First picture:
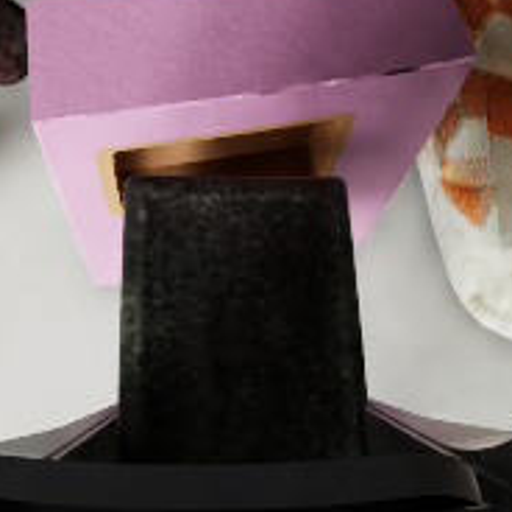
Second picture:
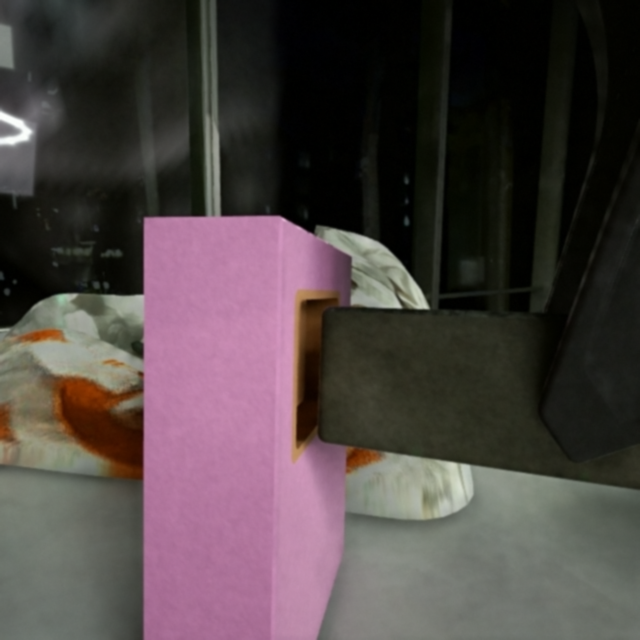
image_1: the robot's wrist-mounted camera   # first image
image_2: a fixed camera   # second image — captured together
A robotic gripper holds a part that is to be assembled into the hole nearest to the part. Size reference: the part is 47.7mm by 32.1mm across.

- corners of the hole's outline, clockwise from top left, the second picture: (298, 299), (338, 297), (335, 401), (295, 452)
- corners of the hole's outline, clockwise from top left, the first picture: (109, 152), (342, 117), (317, 181), (121, 211)
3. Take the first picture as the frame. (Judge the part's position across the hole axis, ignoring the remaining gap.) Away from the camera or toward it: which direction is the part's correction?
Toward the camera.
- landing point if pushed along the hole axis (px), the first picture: (224, 170)
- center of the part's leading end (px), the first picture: (230, 200)
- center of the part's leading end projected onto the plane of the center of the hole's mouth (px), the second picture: (320, 363)
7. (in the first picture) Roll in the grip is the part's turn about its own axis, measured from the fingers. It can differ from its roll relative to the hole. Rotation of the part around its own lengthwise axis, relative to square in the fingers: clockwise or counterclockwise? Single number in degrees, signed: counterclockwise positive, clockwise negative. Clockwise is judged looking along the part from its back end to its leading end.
-6
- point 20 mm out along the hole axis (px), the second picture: (392, 365)
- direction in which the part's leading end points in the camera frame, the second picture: [-0.93, -0.04, 0.37]
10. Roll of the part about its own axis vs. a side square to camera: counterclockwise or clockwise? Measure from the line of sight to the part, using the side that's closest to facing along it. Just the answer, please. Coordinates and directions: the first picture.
clockwise
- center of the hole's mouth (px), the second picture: (321, 361)
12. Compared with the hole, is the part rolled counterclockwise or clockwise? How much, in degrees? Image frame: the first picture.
3 deg clockwise
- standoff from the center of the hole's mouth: 7.8 mm
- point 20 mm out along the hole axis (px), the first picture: (241, 249)
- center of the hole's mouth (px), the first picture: (224, 169)
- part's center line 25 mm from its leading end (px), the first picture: (233, 306)
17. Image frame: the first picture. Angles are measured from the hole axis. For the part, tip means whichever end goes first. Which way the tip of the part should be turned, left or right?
It should be turned to the left.
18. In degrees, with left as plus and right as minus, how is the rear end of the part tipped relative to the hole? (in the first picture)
+9°
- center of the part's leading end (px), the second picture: (348, 365)
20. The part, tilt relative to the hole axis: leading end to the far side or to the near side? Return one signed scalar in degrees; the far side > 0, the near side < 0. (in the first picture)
1
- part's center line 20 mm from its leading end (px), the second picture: (420, 370)
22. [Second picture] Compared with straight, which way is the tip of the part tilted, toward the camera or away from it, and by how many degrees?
Away from the camera, 9°
